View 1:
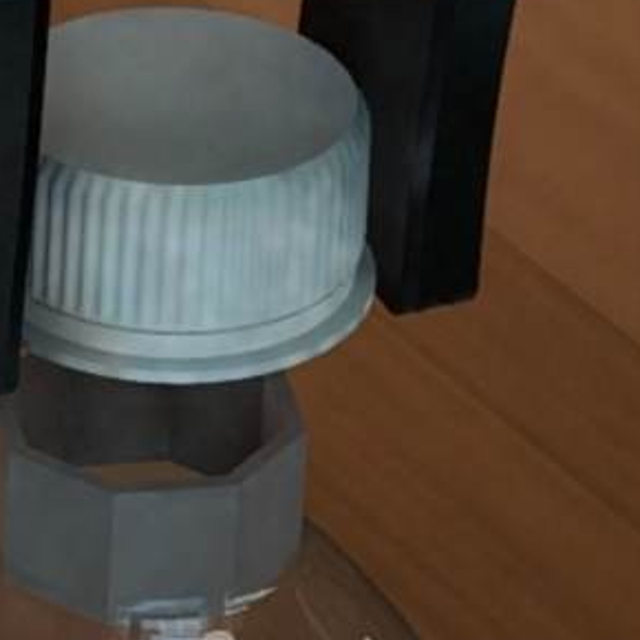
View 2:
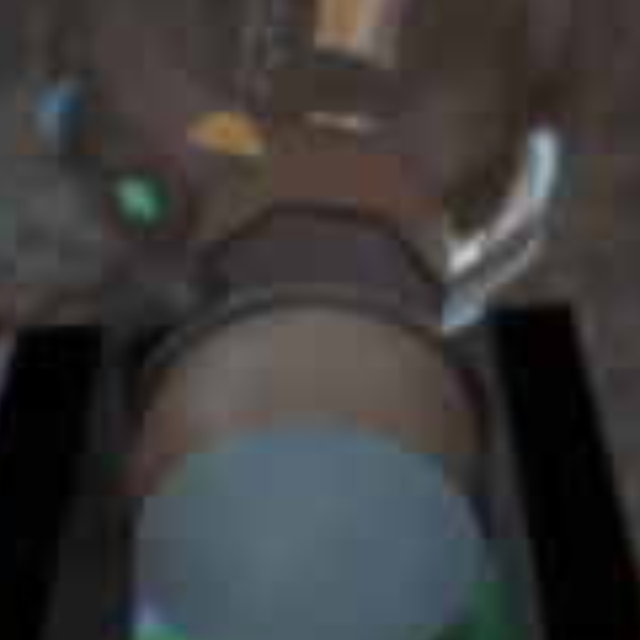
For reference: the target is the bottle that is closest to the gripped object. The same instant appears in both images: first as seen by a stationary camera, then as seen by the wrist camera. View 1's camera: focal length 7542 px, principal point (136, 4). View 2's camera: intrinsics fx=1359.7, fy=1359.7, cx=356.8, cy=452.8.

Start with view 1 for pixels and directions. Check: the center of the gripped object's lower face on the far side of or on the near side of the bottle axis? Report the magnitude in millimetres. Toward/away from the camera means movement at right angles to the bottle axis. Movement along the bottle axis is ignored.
near side, 3.0 mm
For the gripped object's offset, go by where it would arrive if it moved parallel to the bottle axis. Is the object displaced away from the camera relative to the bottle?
No
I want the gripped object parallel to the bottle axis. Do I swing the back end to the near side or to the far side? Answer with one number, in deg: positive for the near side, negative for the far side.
1
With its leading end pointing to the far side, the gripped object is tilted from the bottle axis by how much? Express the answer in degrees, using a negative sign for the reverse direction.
-1
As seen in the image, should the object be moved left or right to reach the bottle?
Left
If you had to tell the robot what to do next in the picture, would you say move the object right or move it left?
I'd say move it left.
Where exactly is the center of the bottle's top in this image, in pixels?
(146, 406)
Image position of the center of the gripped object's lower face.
(168, 278)
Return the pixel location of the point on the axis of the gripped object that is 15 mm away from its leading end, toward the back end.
(175, 101)
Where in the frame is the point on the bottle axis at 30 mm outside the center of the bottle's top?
(164, 62)
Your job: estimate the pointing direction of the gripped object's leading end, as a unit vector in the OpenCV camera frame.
[-0.03, 0.88, 0.48]
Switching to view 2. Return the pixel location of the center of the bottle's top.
(315, 315)
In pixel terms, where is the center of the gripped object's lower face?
(312, 435)
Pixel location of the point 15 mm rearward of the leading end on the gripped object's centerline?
(308, 557)
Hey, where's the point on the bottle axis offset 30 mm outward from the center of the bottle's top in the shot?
(308, 547)
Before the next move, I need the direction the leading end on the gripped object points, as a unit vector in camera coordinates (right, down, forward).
[0.00, -0.63, 0.78]
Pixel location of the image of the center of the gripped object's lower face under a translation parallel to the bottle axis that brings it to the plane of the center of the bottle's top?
(315, 343)
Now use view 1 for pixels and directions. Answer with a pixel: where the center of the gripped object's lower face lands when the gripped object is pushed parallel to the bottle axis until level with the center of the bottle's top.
(160, 429)
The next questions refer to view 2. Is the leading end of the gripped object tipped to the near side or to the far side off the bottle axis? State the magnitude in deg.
far side, 1°
